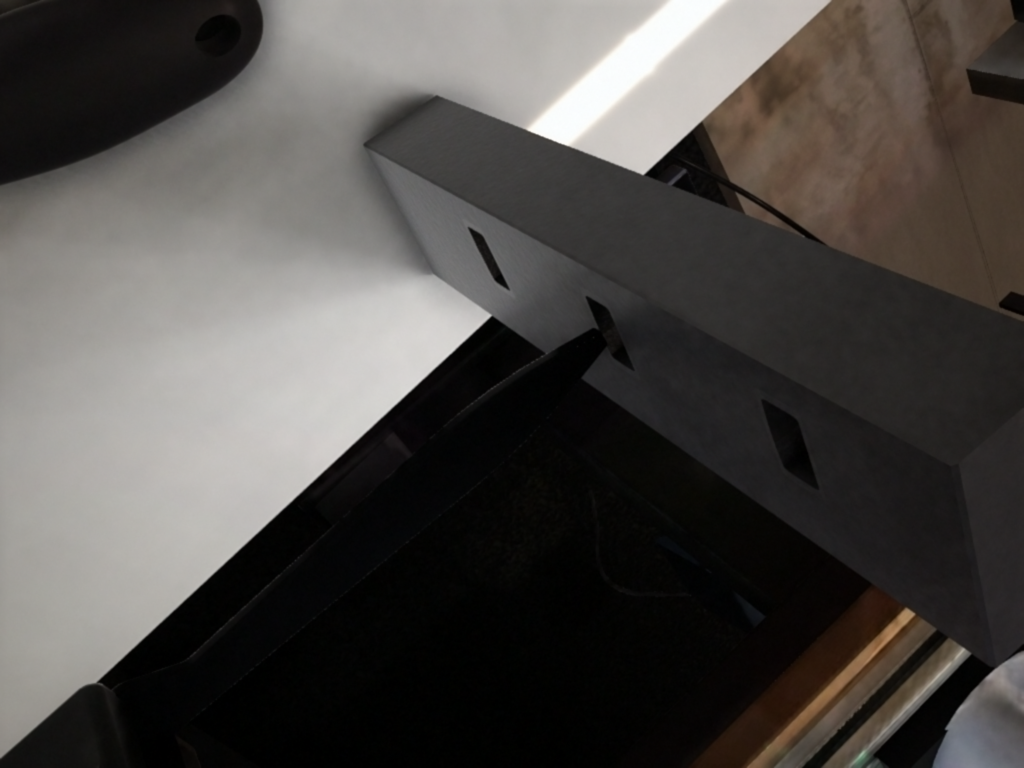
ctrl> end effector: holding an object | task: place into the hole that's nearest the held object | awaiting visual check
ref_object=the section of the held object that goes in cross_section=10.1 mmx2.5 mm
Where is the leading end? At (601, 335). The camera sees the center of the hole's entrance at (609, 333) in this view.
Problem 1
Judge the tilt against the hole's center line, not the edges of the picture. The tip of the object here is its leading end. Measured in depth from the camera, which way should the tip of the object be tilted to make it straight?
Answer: Away from the camera
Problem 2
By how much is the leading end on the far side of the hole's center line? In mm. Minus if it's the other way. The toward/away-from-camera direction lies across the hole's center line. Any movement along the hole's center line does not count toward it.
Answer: 0
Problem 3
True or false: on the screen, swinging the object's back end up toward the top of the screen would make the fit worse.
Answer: False
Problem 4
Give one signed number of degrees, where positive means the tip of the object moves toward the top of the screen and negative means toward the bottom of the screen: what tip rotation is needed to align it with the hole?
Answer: -4
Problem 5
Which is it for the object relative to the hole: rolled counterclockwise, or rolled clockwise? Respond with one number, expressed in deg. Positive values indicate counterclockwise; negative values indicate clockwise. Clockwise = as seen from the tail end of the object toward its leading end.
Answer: 0
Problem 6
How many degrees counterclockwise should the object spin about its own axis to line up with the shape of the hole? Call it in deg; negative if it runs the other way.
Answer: 0
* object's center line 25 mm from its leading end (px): (496, 427)
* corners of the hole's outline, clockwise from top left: (583, 293), (608, 308), (635, 372), (611, 356)
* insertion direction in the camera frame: [0.79, -0.59, 0.20]
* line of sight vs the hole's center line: 72°
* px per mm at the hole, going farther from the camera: 1.7
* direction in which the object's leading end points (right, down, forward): [0.75, -0.64, 0.17]
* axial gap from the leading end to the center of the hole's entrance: 1 mm
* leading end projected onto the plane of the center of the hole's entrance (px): (607, 331)
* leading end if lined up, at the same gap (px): (603, 337)
